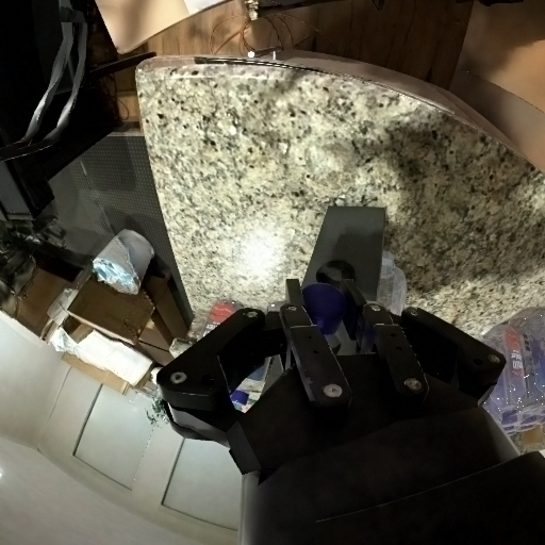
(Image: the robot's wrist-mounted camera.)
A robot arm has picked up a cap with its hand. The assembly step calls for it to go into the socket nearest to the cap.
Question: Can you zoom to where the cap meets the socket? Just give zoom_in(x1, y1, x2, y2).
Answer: zoom_in(250, 260, 370, 380)
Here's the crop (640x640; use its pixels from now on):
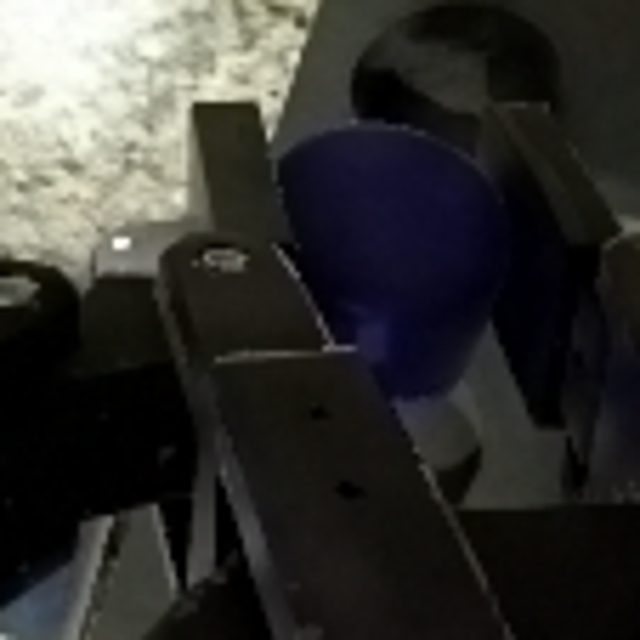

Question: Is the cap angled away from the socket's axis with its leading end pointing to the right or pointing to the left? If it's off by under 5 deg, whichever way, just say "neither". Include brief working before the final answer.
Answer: Leading end at (358, 318)
20 mm back along its center line: (388, 207)
If it were straight, that would be at (332, 221)
The difference has a component of 57.8 px to the right
At about 9.23 px/mm, that's 57.8 / 9.23 = 6.3 mm
Its tail end leans asin(6.3 / 20) = 18° that way, so its leading end points to the left
=> Left

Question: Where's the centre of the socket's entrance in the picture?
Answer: (355, 444)

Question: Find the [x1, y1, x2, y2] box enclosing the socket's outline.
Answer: [231, 336, 482, 561]

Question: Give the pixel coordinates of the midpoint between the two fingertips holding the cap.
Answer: (361, 187)

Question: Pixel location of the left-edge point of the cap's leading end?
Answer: (238, 329)

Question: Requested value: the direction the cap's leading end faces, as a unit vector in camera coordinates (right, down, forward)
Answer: [-0.04, 0.73, 0.68]

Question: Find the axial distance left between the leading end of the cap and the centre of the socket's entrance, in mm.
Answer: 31.1 mm

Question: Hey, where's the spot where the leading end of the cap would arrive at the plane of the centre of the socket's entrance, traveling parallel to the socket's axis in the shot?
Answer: (388, 436)
